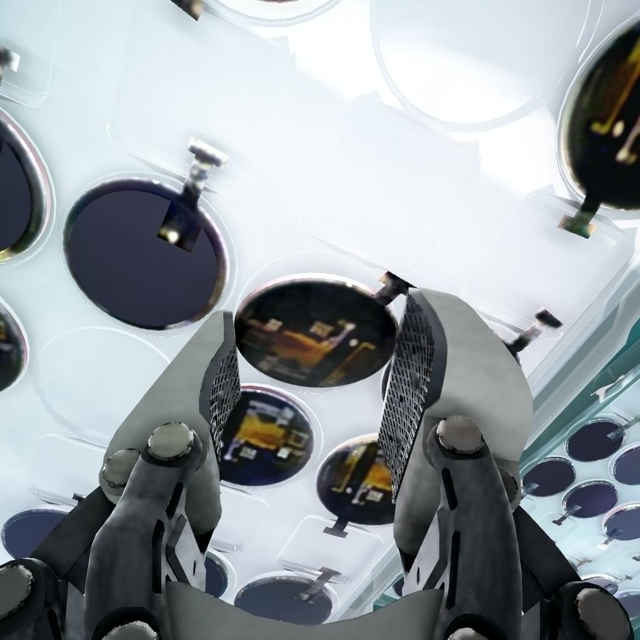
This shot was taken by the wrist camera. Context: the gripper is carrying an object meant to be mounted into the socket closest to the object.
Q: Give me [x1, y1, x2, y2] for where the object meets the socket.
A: [180, 150, 450, 420]
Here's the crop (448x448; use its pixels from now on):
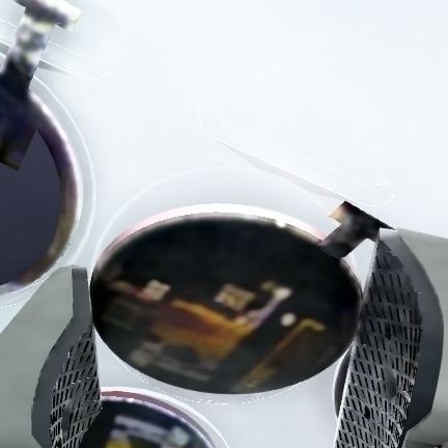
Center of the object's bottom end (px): (226, 303)
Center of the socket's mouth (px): (225, 291)
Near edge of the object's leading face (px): (227, 201)
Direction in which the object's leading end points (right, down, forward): [0.04, -0.73, 0.68]
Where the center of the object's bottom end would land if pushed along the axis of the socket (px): (226, 277)
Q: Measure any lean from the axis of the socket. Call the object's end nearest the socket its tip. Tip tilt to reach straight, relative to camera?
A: 18° away from the camera.
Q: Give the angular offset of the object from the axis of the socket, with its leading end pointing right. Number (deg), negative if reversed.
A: 1
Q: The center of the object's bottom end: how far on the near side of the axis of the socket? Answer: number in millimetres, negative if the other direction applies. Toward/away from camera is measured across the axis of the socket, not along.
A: 3.0
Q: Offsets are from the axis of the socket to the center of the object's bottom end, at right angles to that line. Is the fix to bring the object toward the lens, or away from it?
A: Away from the lens, 3.0 mm.
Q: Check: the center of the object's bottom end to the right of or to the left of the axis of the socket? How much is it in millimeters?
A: Right, 0.2 mm
